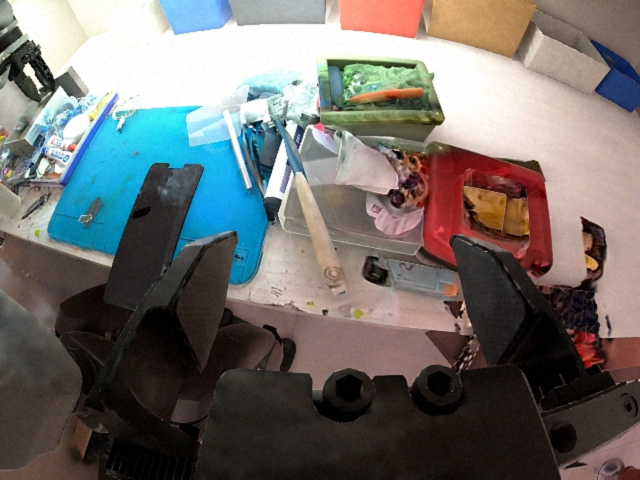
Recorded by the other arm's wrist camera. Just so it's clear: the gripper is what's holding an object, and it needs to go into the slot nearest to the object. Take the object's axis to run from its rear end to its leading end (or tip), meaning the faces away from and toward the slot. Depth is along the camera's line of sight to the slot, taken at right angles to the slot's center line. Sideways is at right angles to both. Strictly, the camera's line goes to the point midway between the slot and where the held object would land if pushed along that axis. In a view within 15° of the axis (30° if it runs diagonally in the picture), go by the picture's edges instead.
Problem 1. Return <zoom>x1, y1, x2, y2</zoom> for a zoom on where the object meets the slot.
<zoom>0, 40, 100, 140</zoom>
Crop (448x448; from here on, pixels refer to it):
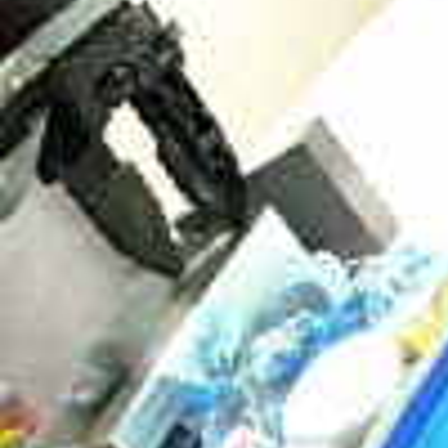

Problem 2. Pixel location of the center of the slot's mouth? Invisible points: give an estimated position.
(230, 209)

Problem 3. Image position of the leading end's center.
(218, 239)

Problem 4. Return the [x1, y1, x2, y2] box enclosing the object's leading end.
[192, 214, 247, 262]

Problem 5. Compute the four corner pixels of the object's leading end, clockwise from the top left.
(192, 261), (245, 214), (247, 216), (193, 262)

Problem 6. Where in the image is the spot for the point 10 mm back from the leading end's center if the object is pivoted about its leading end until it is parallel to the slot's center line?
(208, 255)

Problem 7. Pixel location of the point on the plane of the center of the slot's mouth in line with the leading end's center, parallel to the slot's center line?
(236, 210)
